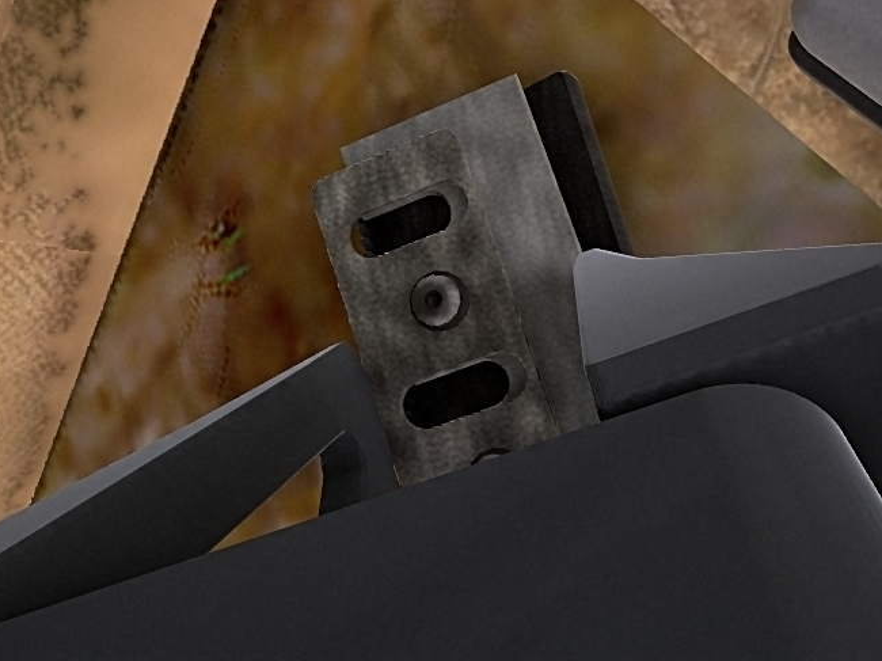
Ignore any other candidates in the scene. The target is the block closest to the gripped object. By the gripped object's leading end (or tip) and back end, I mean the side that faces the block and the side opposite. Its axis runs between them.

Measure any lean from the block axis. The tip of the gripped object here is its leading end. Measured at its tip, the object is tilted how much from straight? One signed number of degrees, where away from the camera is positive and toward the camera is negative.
+17°
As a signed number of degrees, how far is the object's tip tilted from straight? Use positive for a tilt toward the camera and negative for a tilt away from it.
-17°
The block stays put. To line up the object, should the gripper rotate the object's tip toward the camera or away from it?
Rotate the tip 17° toward the camera.
